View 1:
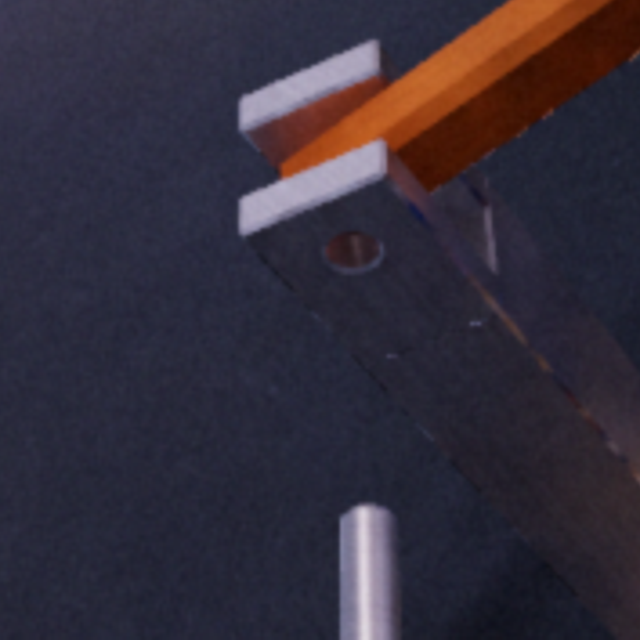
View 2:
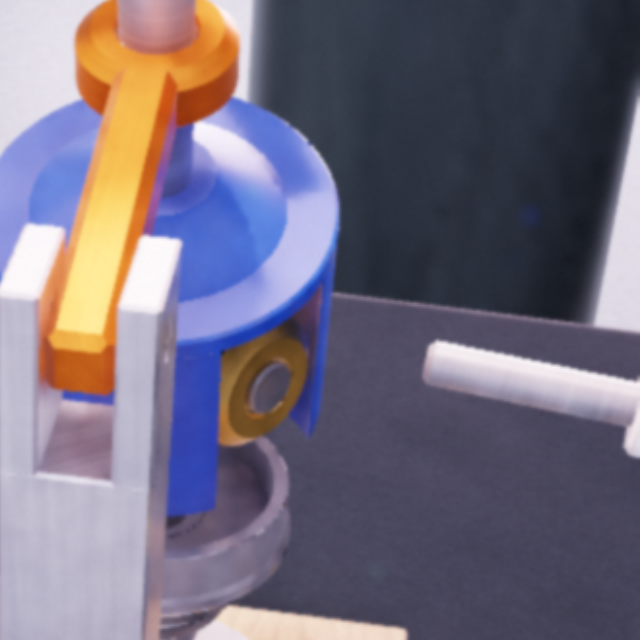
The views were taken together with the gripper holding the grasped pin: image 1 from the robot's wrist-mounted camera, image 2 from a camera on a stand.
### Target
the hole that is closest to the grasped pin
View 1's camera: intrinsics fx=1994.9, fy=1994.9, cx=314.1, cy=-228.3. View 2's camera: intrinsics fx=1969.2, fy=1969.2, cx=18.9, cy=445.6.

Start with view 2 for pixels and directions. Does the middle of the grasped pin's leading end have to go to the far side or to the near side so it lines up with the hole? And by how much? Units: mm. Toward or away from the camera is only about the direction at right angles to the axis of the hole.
0 mm

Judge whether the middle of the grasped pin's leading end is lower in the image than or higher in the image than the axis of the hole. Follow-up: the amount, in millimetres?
higher, 1 mm
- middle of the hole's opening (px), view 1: x=353, y=252
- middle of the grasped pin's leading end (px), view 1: x=368, y=513
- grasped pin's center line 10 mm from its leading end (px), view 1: x=370, y=607
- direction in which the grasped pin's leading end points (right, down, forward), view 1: [0.01, -0.67, 0.74]
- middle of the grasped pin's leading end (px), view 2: x=425, y=361
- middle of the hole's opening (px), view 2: x=167, y=336
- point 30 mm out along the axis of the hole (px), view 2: x=386, y=361
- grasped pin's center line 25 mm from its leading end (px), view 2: x=612, y=400
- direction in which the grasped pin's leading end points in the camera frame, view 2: [-0.96, -0.22, 0.18]
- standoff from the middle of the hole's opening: 35 mm
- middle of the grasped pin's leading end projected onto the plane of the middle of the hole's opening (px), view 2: x=168, y=331
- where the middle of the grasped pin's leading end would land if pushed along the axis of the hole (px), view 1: x=356, y=248
